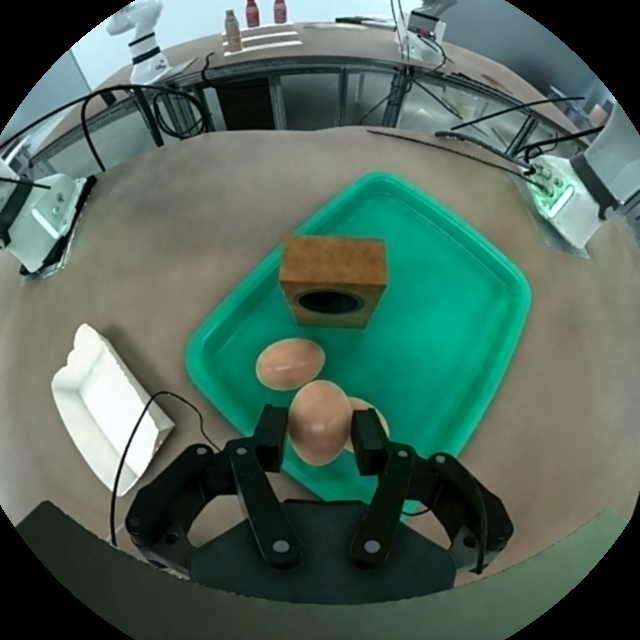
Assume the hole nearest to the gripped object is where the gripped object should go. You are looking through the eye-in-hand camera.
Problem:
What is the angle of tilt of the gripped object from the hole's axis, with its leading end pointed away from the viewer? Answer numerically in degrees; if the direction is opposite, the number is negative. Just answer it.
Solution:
-6
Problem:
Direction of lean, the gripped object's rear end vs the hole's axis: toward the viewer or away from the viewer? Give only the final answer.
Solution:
away
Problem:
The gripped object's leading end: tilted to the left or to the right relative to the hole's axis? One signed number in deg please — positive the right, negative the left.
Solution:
1
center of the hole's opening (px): (328, 303)
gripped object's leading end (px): (323, 380)
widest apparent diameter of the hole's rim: 60 px
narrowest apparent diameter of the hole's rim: 21 px
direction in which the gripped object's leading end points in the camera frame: [0.08, -0.98, 0.18]
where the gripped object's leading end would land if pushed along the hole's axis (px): (327, 304)
